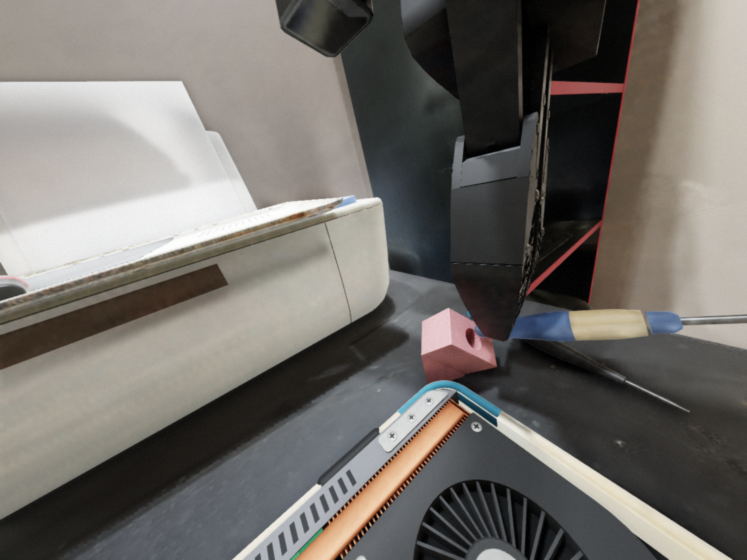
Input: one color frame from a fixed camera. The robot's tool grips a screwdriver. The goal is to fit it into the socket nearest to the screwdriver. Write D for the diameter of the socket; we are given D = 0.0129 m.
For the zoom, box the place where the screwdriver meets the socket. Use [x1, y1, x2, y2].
[450, 280, 550, 380]
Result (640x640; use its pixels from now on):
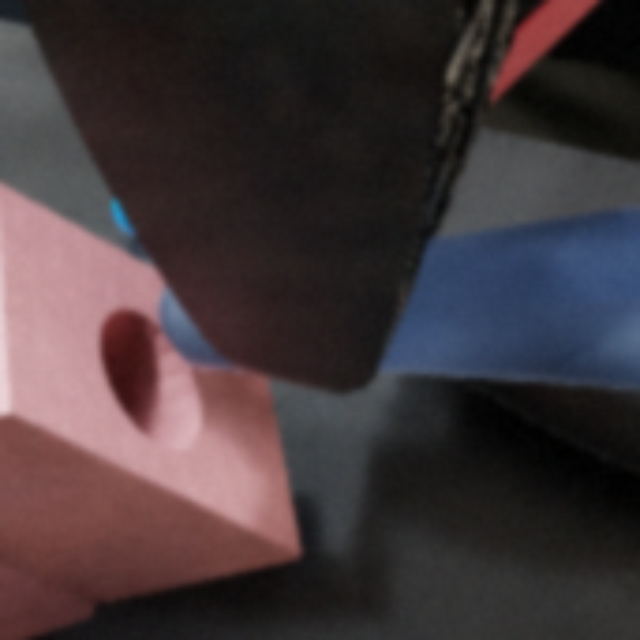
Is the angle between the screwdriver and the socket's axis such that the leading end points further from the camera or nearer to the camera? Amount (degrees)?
Nearer, 7°
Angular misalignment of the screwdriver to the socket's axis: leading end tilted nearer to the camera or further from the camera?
Nearer
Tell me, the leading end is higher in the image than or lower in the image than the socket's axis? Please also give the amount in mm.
Higher, 4 mm
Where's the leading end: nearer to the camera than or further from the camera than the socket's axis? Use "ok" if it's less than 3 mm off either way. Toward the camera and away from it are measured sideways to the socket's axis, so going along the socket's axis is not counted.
Further
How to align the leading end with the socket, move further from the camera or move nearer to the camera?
Nearer
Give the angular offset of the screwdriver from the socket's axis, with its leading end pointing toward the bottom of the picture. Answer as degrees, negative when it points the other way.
-18
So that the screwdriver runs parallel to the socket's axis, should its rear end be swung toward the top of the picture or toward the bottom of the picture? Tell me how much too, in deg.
Up, 18°
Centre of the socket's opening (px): (151, 377)
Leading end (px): (168, 317)
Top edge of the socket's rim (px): (116, 309)
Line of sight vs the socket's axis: 58°
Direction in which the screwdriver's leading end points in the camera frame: [-0.67, 0.20, 0.71]
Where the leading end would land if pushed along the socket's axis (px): (154, 322)
